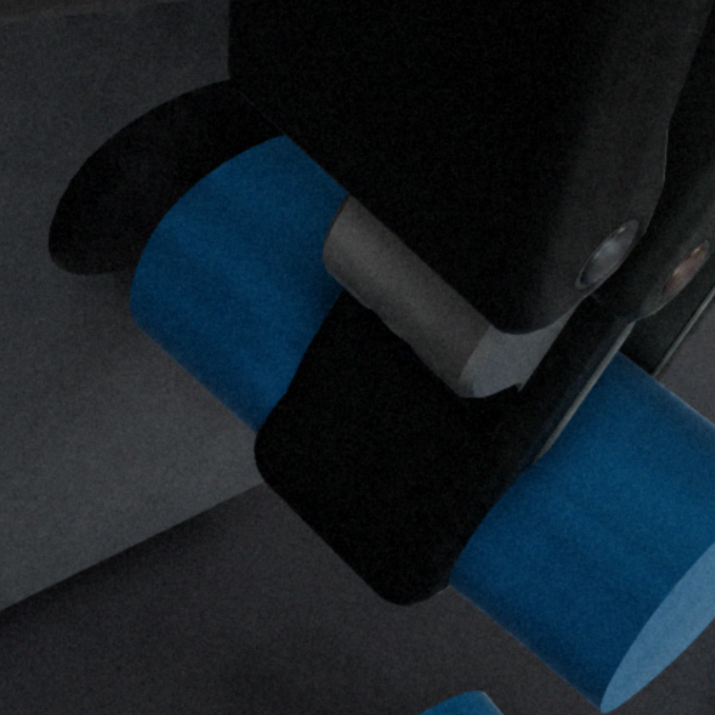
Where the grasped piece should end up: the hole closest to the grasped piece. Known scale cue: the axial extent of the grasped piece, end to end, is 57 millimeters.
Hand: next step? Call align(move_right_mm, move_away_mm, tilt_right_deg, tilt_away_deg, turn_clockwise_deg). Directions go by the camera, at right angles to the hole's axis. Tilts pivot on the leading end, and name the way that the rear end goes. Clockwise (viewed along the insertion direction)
align(-0.8, -2.9, -5, 3, 0)
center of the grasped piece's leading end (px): (256, 231)
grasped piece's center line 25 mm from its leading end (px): (436, 382)
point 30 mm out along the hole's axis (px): (390, 379)
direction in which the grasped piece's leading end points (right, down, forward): [-0.77, -0.57, 0.30]
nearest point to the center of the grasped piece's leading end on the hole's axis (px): (240, 228)
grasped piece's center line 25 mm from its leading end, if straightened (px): (425, 401)
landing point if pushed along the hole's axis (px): (204, 179)
